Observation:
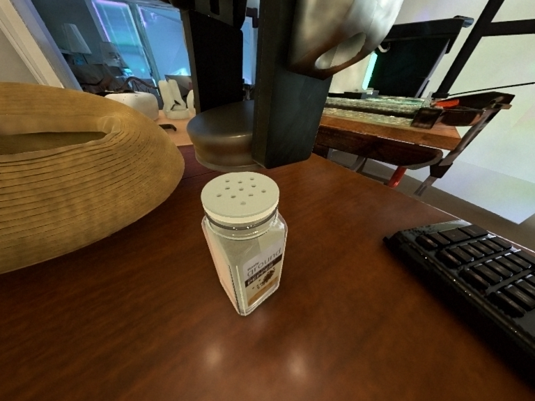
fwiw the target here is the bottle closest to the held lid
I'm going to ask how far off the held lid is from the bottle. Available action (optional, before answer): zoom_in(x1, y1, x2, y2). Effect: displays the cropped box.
zoom_in(160, 50, 340, 230)
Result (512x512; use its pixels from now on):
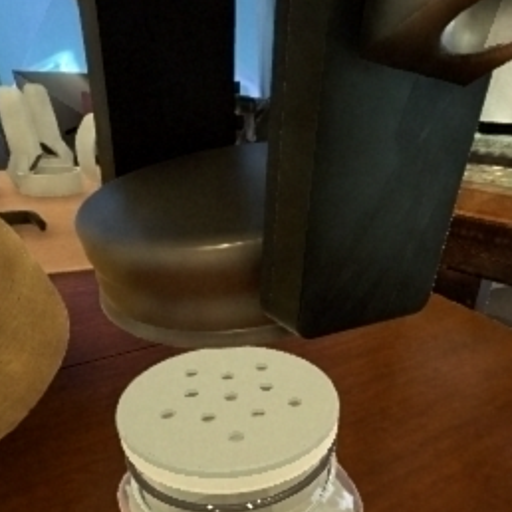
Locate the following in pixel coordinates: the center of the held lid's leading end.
(249, 266)
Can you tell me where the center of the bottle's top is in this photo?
(230, 396)
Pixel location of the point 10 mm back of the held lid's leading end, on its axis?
(236, 197)
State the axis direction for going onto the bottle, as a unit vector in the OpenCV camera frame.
[-0.03, 0.79, 0.62]
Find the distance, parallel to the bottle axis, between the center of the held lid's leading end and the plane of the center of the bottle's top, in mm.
22.7 mm
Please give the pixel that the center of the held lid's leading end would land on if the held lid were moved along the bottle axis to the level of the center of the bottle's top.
(255, 389)
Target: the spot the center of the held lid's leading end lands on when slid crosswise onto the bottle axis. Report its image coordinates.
(219, 270)
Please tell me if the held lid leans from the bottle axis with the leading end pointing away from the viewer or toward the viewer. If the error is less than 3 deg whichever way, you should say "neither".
away
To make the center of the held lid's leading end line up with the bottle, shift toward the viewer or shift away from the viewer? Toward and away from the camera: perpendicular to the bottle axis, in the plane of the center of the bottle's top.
toward
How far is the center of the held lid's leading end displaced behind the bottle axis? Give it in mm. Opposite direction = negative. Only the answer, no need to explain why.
+1.7
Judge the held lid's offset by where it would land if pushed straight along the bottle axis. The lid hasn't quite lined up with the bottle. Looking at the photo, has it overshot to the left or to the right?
It has overshot to the right.
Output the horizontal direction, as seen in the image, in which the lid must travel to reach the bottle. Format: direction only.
left
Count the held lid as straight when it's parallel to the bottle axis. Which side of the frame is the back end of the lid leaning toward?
Left
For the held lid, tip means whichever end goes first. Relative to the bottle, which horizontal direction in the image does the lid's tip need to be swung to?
Left
